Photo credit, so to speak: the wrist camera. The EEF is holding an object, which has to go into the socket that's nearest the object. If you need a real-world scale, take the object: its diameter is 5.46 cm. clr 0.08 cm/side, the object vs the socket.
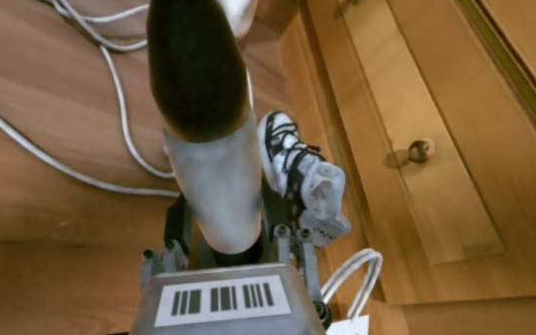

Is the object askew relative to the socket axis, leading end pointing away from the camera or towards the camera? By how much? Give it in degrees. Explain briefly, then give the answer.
If it were straight, the object would be seen about 29° from end-on
It's seen about 28° from end-on
Its rear end leans 29 - 28 = 1° towards the camera, so its leading end points away from the camera
=> Away, 1°
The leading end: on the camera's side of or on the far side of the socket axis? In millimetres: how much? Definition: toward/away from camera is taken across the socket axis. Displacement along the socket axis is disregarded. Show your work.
Leading end at (232, 228), socket at (236, 246)
Gap along the axis ≈ 29.3 mm
Pushed straight in, it lands at (235, 241)
Its miss has a component of 4.8 px away from the camera
Scale that way ≈ 0.85 px/mm
Offset = 4.8 / 0.85 = 5.6 mm
=> Far side, 5.6 mm
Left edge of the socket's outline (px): (210, 251)
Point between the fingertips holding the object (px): (223, 177)
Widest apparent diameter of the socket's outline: 53 px
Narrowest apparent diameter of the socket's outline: 49 px
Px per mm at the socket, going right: 0.9
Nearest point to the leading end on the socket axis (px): (233, 233)
